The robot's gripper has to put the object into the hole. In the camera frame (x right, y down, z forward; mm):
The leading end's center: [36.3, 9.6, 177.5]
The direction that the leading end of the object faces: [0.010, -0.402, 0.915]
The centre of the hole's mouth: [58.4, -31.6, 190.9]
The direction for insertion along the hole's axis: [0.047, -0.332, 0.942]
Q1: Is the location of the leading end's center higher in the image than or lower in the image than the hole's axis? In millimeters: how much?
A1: Lower, 34.4 mm
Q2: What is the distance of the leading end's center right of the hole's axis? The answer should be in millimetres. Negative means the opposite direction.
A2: -20.9
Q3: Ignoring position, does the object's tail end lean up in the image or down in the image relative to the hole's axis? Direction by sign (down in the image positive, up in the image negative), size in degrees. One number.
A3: 4
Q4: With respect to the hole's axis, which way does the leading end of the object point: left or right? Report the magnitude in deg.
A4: Left, 2°
